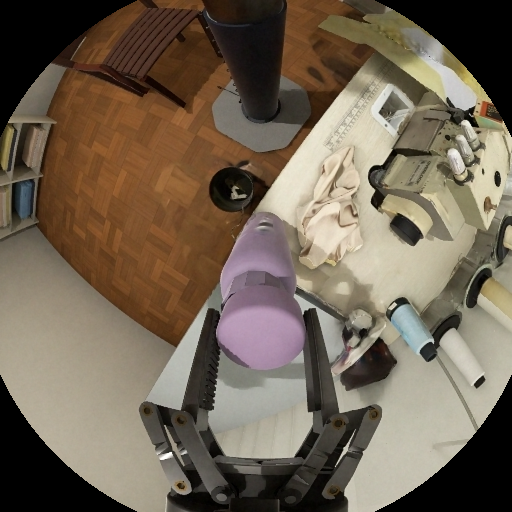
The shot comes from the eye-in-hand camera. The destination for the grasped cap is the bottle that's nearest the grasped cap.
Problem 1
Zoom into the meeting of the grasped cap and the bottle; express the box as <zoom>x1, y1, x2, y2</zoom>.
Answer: <zoom>180, 220, 330, 370</zoom>
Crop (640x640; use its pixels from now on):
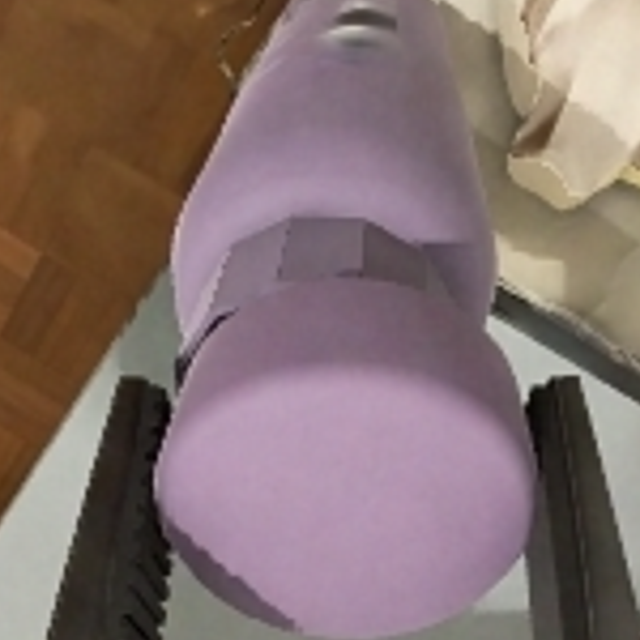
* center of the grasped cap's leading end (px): (350, 419)
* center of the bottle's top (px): (317, 405)
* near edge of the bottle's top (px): (327, 281)
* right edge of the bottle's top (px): (463, 417)
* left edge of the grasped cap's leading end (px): (184, 402)
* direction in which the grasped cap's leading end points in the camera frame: [0.05, -0.34, 0.94]
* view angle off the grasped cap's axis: 39 degrees
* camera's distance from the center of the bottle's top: 14.2 cm
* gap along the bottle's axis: 3 mm
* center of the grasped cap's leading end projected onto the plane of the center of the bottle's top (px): (351, 407)

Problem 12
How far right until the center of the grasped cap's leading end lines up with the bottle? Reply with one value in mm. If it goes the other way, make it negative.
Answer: -6

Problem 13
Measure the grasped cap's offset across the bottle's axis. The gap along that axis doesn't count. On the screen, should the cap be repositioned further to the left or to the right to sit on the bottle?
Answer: It should be repositioned further to the left.
